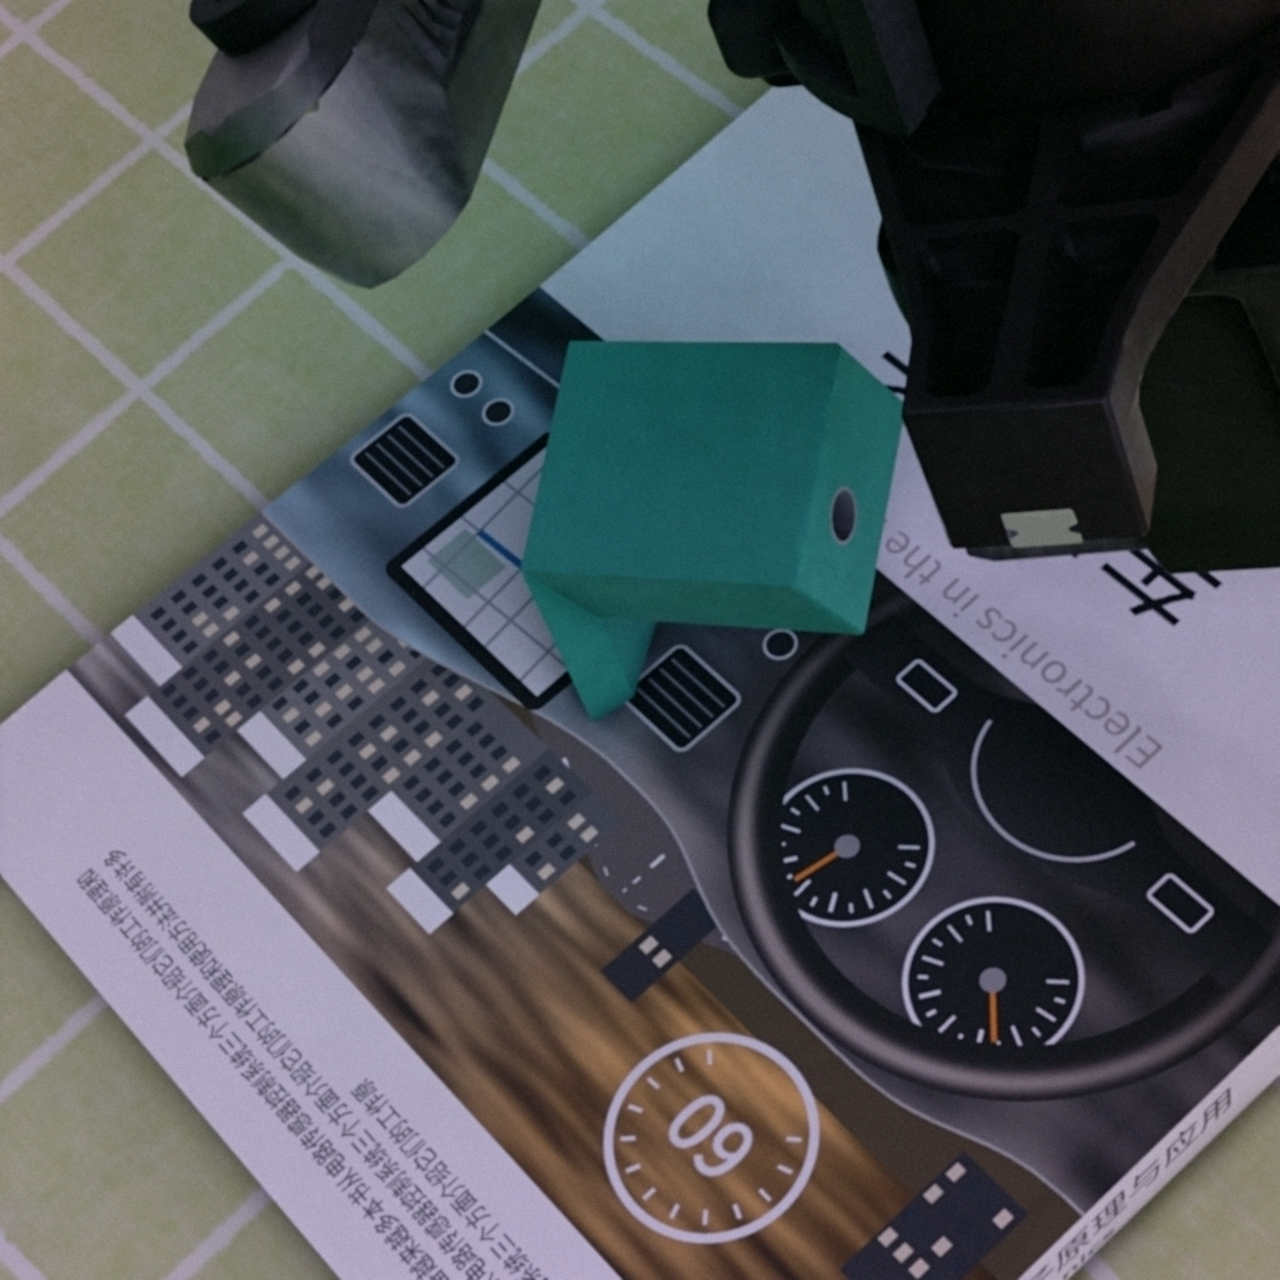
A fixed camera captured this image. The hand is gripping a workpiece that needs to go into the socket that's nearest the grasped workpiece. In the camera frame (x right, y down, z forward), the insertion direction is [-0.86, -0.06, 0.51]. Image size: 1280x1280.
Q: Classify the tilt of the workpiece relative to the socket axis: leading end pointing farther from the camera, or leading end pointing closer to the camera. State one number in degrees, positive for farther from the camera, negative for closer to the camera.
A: -7

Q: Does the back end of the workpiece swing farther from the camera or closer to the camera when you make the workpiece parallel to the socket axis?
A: closer

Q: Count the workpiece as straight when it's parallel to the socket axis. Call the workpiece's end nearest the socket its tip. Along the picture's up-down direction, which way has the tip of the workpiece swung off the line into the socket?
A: Downward

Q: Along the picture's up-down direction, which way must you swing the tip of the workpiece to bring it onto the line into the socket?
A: Upward
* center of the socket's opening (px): x=843, y=515
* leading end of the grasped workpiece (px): x=968, y=541
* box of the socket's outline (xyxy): [832, 490, 854, 540]
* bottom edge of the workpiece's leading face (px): x=969, y=559
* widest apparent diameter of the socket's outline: 51 px
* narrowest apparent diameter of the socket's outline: 23 px
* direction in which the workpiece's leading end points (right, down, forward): [-0.92, 0.07, 0.40]
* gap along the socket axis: 19 mm
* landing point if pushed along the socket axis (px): x=843, y=536
